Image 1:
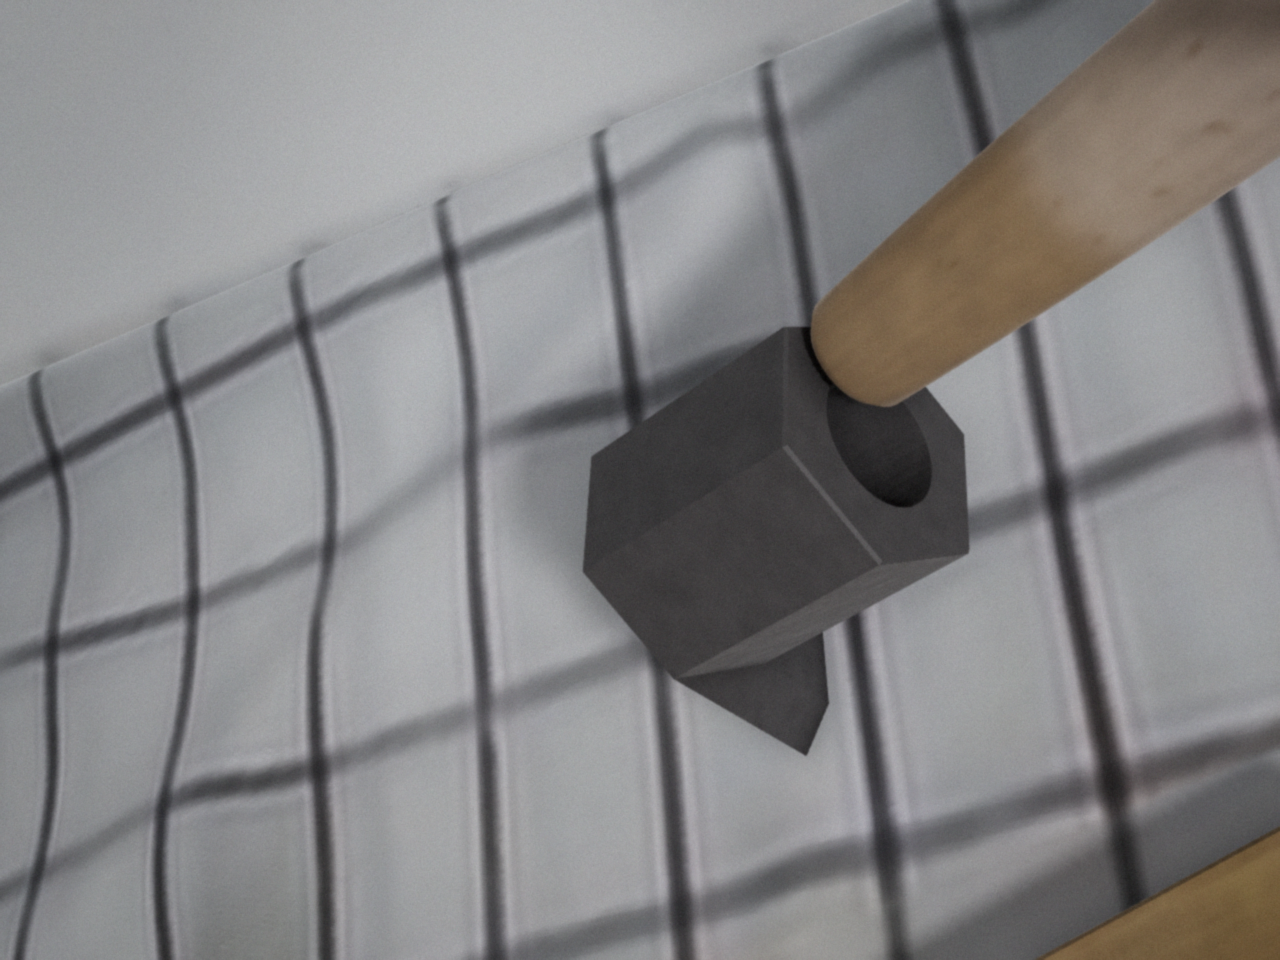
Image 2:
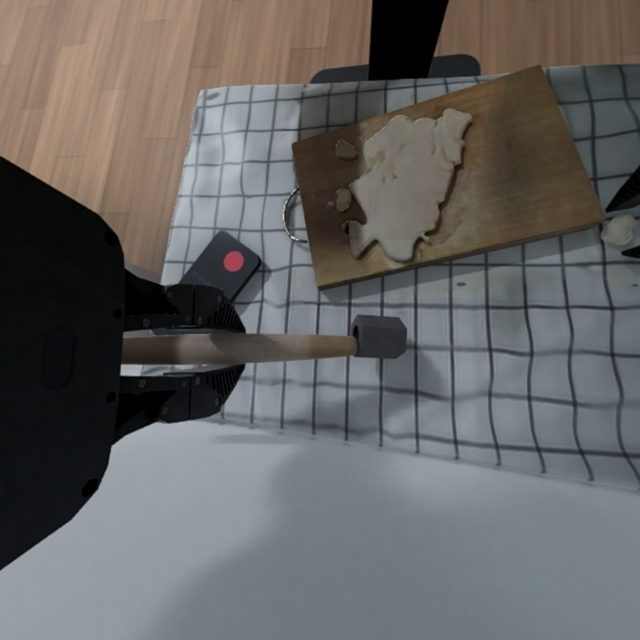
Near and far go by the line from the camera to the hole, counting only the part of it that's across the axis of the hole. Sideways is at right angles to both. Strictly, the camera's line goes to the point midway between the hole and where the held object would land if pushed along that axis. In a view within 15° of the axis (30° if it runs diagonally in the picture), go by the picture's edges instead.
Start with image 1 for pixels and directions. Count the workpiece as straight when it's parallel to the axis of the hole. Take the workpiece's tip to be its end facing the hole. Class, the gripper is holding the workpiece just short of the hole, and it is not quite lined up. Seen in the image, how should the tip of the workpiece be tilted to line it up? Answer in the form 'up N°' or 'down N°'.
up 4°

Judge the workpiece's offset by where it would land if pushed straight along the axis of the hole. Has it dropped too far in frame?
No

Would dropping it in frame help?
Yes

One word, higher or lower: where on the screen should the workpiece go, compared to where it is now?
lower
